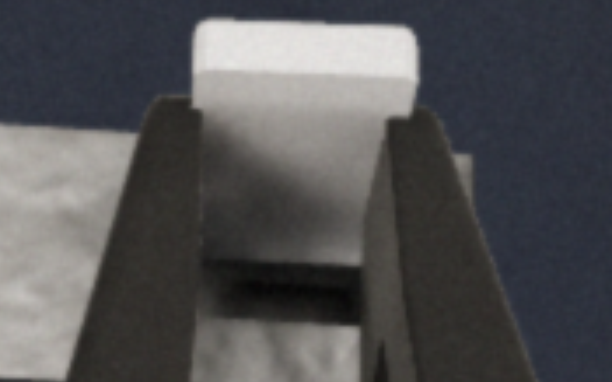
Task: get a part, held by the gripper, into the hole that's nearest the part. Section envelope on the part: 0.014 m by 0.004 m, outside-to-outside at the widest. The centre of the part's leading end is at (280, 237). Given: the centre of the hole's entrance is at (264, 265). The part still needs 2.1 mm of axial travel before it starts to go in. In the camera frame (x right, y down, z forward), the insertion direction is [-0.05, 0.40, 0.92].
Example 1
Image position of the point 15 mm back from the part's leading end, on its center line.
(292, 143)
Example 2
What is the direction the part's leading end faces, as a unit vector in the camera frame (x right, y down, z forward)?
[0.00, 0.48, 0.88]
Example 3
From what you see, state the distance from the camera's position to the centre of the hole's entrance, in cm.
14.5 cm
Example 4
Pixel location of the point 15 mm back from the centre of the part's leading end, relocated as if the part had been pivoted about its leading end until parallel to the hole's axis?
(306, 162)
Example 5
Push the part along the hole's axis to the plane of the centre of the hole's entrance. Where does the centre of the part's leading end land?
(276, 247)
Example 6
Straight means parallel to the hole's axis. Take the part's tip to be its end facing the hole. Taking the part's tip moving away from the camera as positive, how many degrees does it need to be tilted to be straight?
4°
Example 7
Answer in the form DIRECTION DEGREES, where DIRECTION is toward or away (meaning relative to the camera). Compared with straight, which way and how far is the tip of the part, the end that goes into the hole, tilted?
toward 4
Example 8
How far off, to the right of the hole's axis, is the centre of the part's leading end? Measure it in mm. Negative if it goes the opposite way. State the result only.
0.5
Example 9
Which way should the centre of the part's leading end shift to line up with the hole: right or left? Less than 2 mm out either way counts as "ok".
ok
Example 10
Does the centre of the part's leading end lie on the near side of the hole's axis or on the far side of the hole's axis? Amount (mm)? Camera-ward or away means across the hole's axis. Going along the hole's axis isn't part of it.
1.7 mm to the far side
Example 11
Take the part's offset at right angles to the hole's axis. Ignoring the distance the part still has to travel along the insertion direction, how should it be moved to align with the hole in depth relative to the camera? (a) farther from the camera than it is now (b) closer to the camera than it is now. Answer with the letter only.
b
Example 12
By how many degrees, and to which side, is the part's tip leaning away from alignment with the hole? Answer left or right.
5 degrees, right
